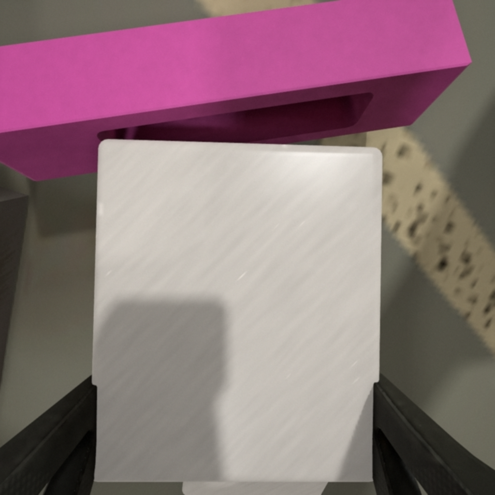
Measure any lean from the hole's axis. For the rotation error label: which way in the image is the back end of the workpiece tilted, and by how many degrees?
Left, 10.8°

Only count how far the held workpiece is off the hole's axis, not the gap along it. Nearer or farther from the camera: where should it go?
farther

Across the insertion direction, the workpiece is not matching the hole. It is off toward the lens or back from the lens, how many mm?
Toward the lens, 1.7 mm.

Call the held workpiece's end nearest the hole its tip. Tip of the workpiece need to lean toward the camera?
No

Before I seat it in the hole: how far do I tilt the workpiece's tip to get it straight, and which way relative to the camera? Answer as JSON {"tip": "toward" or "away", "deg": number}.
{"tip": "away", "deg": 8.0}
